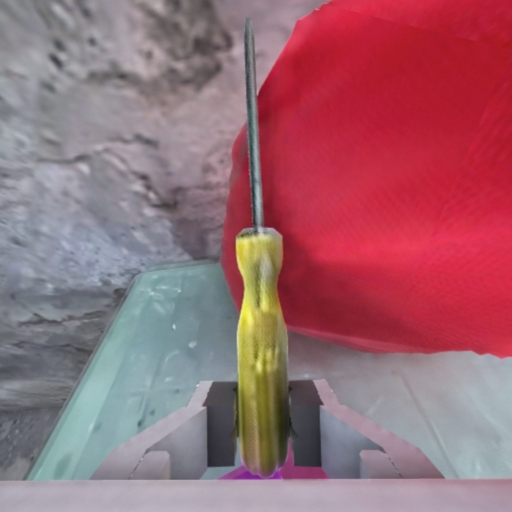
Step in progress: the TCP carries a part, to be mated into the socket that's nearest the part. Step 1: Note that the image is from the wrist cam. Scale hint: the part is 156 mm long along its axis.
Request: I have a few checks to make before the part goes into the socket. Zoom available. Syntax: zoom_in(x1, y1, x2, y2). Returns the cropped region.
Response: zoom_in(110, 212, 410, 512)
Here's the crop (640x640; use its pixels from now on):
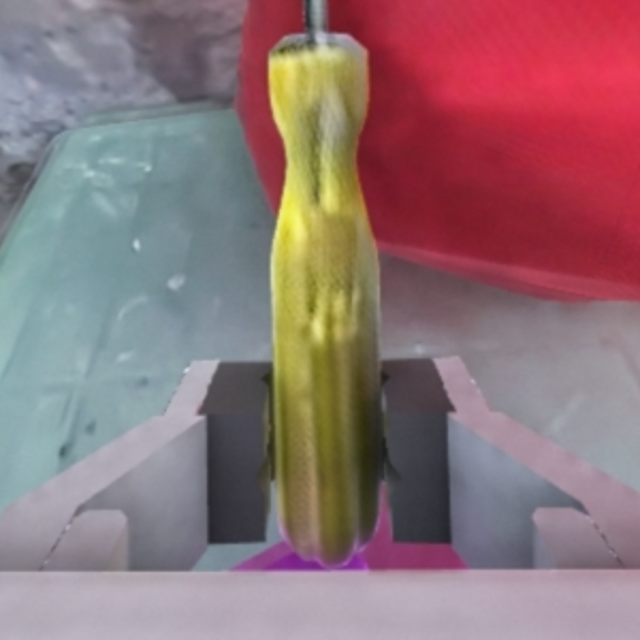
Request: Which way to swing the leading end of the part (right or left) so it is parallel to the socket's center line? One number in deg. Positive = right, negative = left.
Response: 3.9
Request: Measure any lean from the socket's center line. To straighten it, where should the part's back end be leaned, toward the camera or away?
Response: It should be leaned away from the camera.
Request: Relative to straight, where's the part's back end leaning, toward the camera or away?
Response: It's leaning toward the camera.
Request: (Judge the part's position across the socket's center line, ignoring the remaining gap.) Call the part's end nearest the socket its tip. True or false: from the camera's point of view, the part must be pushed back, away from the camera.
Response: True
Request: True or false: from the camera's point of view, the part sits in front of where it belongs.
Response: True
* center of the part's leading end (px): (328, 529)
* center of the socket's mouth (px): (309, 584)
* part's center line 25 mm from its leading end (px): (324, 382)
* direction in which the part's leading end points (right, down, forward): [0.03, 1.00, 0.01]
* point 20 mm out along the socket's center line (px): (297, 447)
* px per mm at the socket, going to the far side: 3.6
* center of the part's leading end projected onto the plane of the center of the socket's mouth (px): (336, 606)
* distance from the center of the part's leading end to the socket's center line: 8 mm
